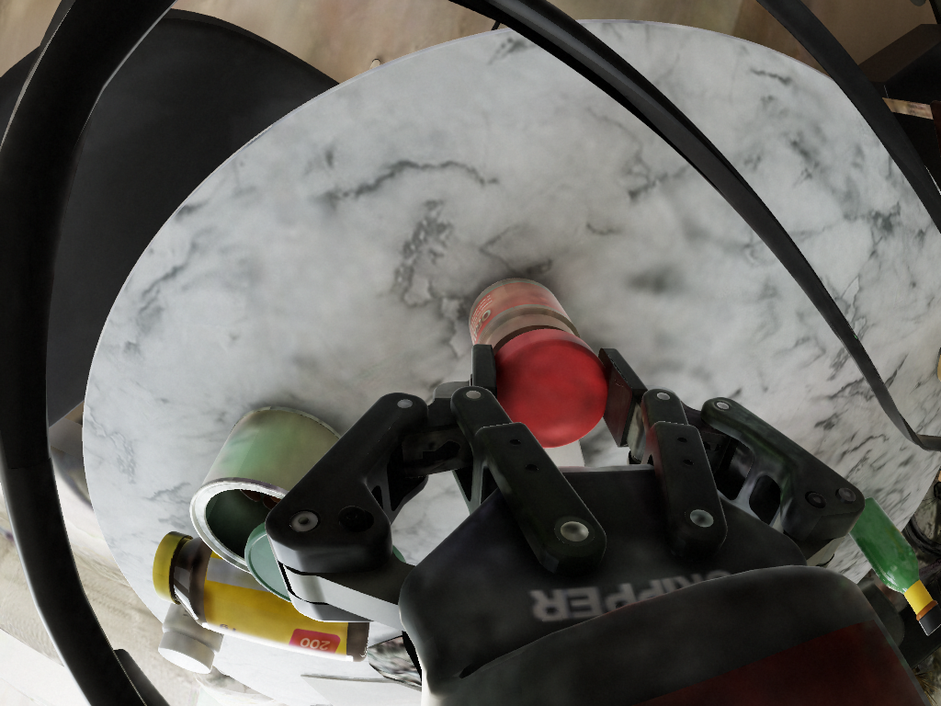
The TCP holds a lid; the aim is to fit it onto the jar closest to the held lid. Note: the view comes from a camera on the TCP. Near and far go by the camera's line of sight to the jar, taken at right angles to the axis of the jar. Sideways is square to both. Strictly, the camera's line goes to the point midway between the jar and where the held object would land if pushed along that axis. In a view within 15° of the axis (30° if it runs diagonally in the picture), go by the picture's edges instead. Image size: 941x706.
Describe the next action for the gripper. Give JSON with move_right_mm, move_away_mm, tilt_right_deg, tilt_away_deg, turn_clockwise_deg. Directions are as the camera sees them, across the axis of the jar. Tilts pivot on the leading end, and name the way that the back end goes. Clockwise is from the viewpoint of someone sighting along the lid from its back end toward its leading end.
{"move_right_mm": -1.0, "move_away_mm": 0.5, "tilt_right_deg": -1, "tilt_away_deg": 6, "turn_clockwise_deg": 0}
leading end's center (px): (544, 383)
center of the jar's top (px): (537, 371)
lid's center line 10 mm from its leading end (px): (549, 396)
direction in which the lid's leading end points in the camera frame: [-0.03, -0.39, 0.92]
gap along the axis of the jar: 10 mm
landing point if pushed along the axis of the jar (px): (539, 369)
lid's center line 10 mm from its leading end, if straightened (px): (549, 398)
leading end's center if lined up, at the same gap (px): (542, 385)
